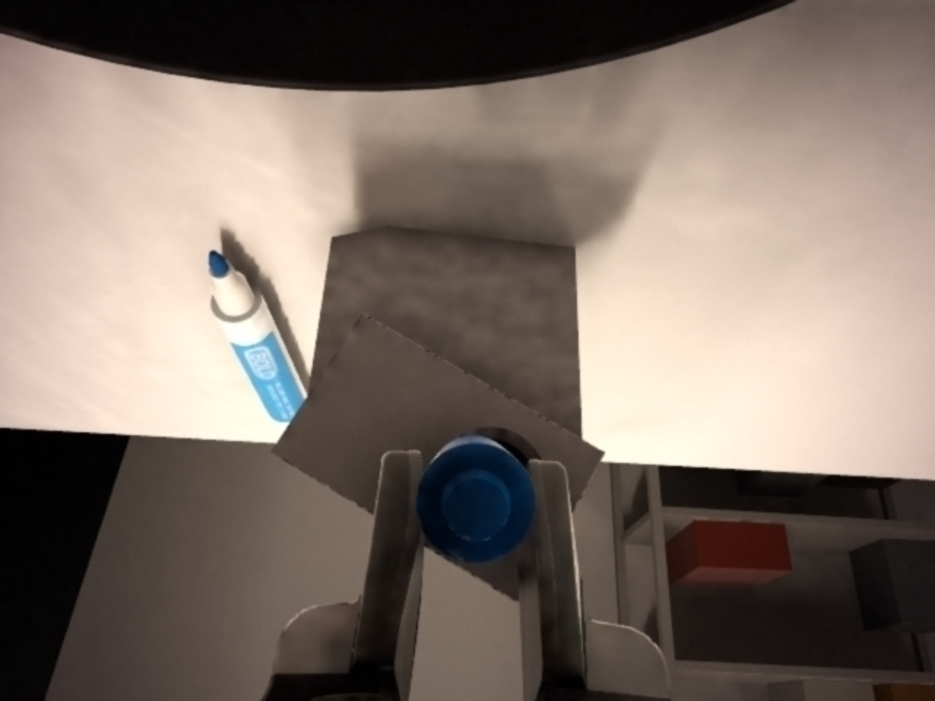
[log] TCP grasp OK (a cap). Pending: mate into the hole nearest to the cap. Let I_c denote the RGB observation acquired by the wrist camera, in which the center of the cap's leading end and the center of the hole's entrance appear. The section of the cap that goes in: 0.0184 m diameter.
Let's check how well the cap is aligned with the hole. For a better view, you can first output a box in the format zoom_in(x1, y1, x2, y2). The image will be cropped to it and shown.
zoom_in(350, 380, 640, 670)
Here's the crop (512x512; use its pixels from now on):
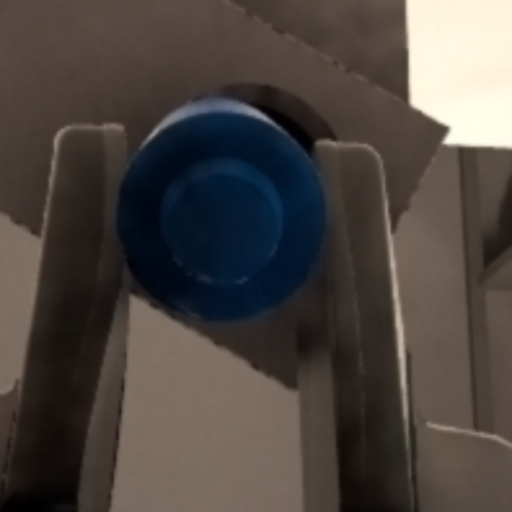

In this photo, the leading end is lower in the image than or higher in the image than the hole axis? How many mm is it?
1 mm lower

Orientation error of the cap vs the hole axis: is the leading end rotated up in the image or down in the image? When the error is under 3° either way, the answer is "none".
up

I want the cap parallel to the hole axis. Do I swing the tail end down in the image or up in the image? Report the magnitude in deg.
14° up
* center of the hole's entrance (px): (248,180)
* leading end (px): (216,174)
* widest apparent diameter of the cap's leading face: 155 px
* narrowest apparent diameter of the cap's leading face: 153 px
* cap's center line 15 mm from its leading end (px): (219,200)
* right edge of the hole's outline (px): (347,180)
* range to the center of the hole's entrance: 15.6 cm
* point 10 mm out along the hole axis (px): (253,173)
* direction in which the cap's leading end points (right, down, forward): [-0.01, 0.01, 1.00]
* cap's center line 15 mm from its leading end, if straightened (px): (220,161)
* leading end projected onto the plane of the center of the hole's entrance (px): (213,185)
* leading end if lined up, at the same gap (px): (255,169)
